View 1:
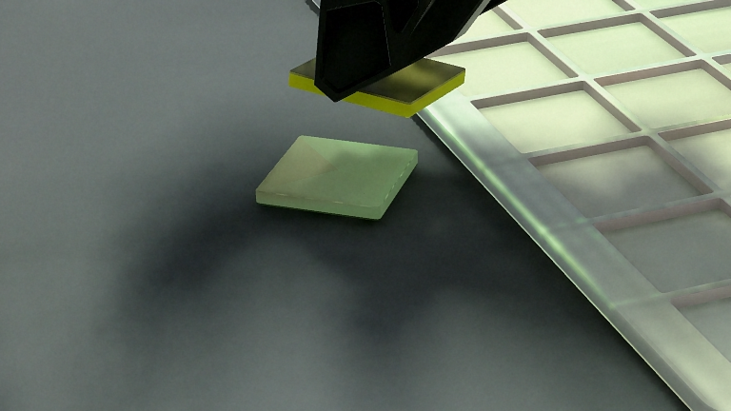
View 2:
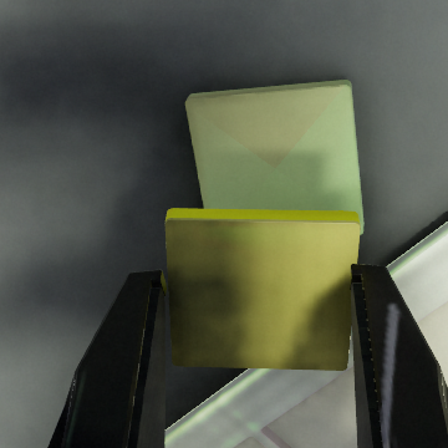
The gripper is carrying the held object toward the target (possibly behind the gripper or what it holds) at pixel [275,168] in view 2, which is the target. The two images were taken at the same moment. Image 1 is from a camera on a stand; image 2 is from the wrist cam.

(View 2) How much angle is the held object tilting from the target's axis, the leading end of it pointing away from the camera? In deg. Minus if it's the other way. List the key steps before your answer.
If it were straight, the held object would be seen about 34° from end-on
It's seen about 37° from end-on
Its back end leans 37 - 34 = 3° further from the camera, so its leading end points nearer to the camera
=> -3

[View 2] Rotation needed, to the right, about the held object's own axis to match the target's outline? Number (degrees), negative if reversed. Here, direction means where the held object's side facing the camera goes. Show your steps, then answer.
Across its leading end, its midline runs from [170, 284] to [352, 287]
Matched to the target, that would run from [171, 295] to [351, 276]
So it's rolled about 9° to the right
=> -9

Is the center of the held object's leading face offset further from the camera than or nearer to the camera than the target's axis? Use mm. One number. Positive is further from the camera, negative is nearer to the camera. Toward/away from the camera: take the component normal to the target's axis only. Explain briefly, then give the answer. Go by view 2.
View 2: leading end at [260, 285], target at [275, 168]
View 1: leading end at [377, 84], target at [337, 169]
Let g be the gap along the axis, d the offset away from view 2's camera, and s the offset to the right in view 2
s ≈ 2.4 mm
In view 2 it looks 17.2 mm out along the axis: 0.43 g + 0.9 d - 0.02 s = 17.2
In view 1 it looks 16.7 mm out along the axis: 0.89 g - 0.3 d + 0.35 s = 16.7
Solving: g = 20.9 mm, d = 9.2 mm
=> 9.2
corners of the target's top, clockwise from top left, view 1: [299, 134], [419, 149], [379, 208], [253, 190]
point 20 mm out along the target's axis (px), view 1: [334, 81]
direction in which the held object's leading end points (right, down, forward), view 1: [-0.10, 0.92, 0.39]
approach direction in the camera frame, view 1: [0.03, 0.88, 0.48]
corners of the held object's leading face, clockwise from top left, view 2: [166, 207], [359, 210], [345, 357], [173, 352]
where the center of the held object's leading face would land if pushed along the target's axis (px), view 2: [277, 219]
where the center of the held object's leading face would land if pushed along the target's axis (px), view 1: [379, 177]

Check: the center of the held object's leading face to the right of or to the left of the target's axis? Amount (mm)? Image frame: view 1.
right, 8.5 mm

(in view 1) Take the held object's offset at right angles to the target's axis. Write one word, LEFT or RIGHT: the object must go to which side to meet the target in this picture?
LEFT

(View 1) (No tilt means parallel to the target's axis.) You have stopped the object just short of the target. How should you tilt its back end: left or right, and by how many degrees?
Left, 7°

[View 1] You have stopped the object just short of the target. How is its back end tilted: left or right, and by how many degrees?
Right, 7°
